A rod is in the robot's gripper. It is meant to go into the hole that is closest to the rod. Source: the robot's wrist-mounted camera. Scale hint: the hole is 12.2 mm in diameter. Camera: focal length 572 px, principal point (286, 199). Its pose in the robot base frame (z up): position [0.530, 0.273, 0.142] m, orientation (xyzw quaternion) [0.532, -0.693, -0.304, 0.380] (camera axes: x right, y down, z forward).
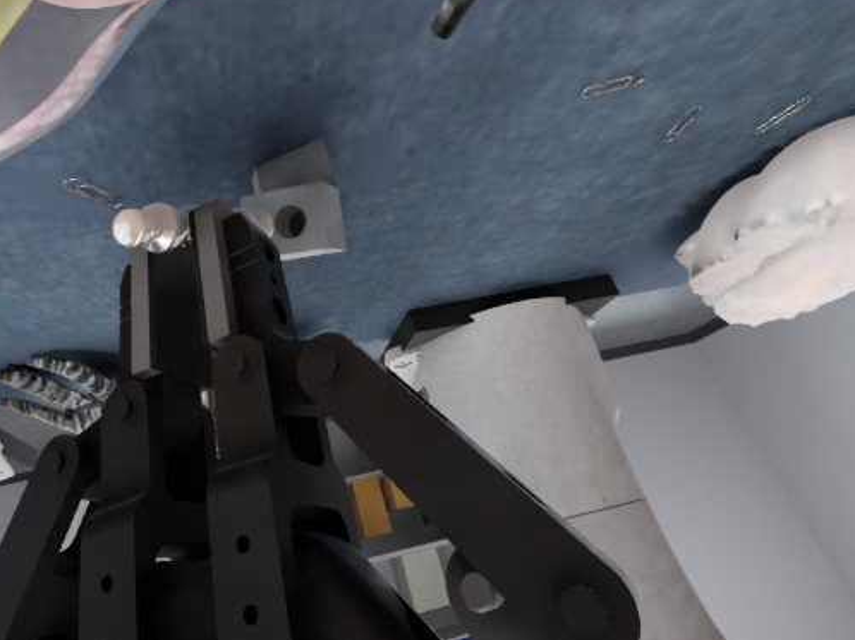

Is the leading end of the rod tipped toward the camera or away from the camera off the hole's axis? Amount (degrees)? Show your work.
If it were straight, the rod would be seen about 26° from end-on
It's seen about 20° from end-on
Its rear end leans 26 - 20 = 6° toward the camera, so its leading end points away from the camera
Answer: 6° away

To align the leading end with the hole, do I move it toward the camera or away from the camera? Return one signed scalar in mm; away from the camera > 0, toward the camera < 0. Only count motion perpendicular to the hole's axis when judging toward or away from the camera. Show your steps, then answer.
Leading end at (258, 226), hole at (289, 221)
Gap along the axis ≈ 12.6 mm
Pushed straight in, it lands at (274, 229)
Its miss has a component of 13.8 px away from the camera
Scale that way ≈ 2.52 px/mm
Offset = 13.8 / 2.52 = 5.5 mm
Answer: -5.5

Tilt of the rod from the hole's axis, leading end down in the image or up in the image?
up

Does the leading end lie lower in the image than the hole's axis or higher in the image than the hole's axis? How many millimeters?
3.9 mm lower

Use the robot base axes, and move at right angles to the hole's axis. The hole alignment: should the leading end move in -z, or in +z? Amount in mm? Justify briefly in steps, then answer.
Move down in the image ≈ -3.9 mm, along [-0.42, 0.45, 0.79]
Move away from the camera ≈ -5.5 mm, along [-0.13, 0.83, -0.54]
z: -3.9 × 0.79 + -5.5 × -0.54 = -0.1 mm
Answer: 0.1 mm -z

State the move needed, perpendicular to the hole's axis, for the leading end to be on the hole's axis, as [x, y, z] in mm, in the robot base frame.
[2.4, -6.3, -0.1]

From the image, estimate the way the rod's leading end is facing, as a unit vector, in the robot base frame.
[-0.87, -0.27, -0.41]

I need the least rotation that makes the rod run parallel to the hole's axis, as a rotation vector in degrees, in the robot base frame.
[-3, 6, 3]
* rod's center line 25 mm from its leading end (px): (229, 226)
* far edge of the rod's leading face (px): (243, 223)
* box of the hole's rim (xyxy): [274, 204, 305, 238]
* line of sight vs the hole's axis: 23°
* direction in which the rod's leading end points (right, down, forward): [0.30, 0.04, 0.95]
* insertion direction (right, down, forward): [0.39, 0.13, 0.91]
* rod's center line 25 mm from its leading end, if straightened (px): (222, 219)
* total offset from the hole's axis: 6.7 mm
